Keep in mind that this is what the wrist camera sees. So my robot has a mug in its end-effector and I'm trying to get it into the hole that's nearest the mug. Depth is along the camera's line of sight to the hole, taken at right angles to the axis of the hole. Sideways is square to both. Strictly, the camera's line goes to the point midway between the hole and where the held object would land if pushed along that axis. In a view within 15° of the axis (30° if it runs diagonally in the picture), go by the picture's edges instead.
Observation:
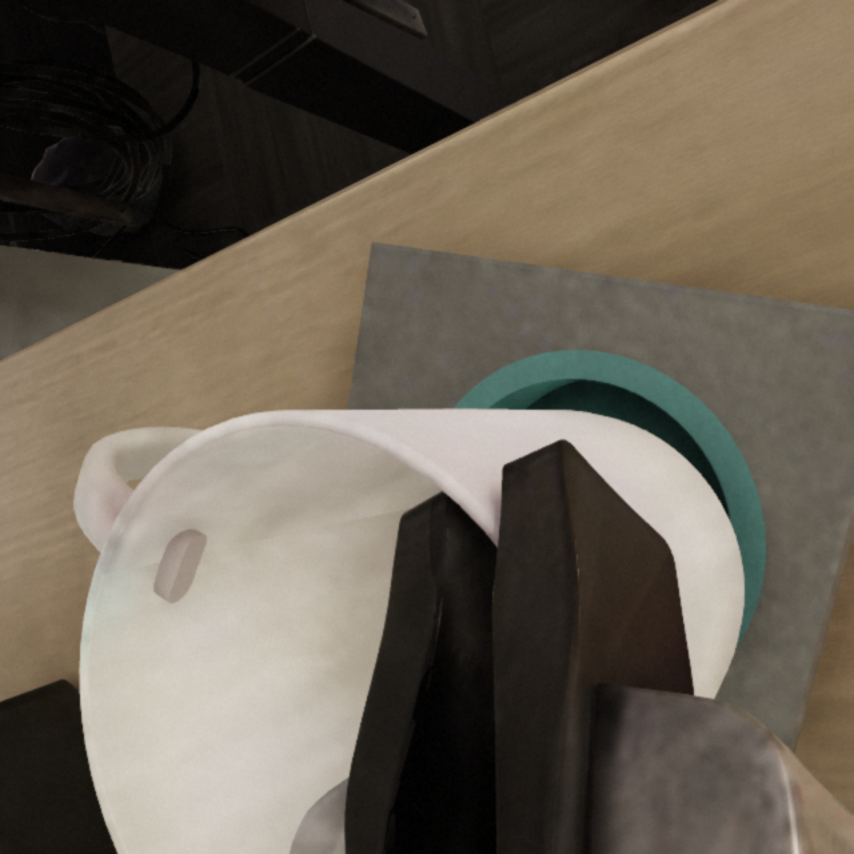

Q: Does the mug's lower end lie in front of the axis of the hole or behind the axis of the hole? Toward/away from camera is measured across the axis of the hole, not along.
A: In front
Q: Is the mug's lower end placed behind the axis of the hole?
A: No
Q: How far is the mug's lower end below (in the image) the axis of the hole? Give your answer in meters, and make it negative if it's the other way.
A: 0.0073
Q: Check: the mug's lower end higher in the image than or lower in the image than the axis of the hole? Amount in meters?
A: 0.0073 m lower
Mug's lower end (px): [574, 574]
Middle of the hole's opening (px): [568, 537]
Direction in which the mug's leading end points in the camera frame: [0.53, -0.07, 0.85]
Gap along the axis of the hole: 0.0148 m
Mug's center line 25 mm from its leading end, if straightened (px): [520, 607]
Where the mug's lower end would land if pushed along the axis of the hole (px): [600, 559]
